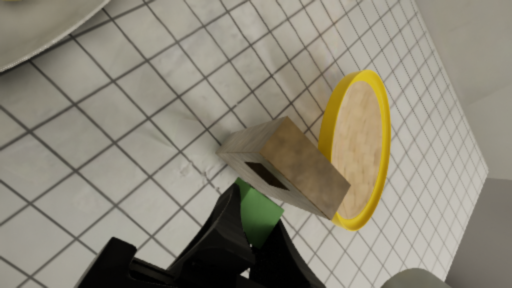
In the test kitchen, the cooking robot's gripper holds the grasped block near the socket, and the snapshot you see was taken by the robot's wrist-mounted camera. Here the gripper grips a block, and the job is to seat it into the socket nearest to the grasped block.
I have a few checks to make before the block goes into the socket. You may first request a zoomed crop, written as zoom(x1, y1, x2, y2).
zoom(230, 140, 330, 240)
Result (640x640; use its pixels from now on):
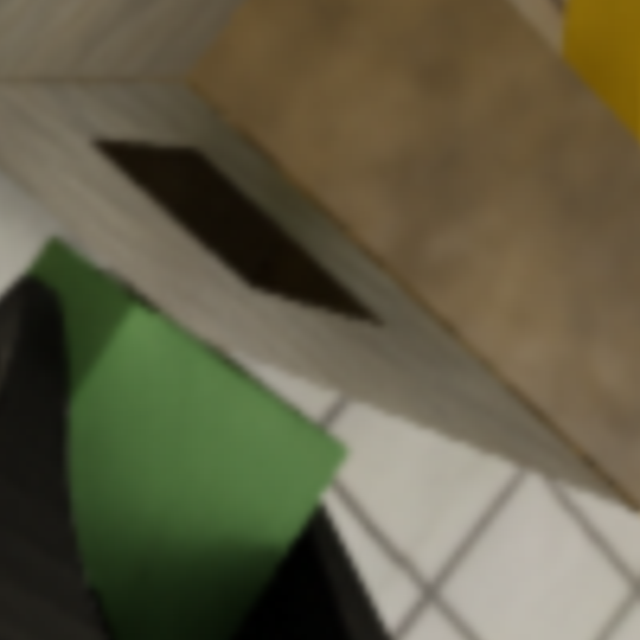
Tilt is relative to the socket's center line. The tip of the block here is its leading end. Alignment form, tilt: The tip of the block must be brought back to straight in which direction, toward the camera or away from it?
The tip must be brought back 9° away from the camera.
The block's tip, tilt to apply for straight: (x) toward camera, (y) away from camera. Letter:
y
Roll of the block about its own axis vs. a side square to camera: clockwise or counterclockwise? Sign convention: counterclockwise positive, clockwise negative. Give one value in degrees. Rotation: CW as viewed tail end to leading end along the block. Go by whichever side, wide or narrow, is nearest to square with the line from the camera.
-27
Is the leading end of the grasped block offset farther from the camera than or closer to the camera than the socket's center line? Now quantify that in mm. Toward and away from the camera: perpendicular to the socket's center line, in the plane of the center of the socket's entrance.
Unclear from this view: probably between 9.0 mm closer and 7.0 mm farther. I'd look again from closer, or from another side.
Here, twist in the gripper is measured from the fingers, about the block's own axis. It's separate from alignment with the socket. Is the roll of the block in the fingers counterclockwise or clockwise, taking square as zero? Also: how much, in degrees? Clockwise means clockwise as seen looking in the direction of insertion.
1 degree counterclockwise
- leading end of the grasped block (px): [191, 333]
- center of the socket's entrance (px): [226, 227]
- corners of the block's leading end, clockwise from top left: [50, 231], [234, 360], [354, 451], [135, 299]
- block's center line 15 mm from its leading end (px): [121, 437]
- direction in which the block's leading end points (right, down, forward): [0.57, -0.81, 0.16]
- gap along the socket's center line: 14.0 mm
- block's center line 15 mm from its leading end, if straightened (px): [118, 435]
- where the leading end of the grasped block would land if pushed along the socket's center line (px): [255, 244]
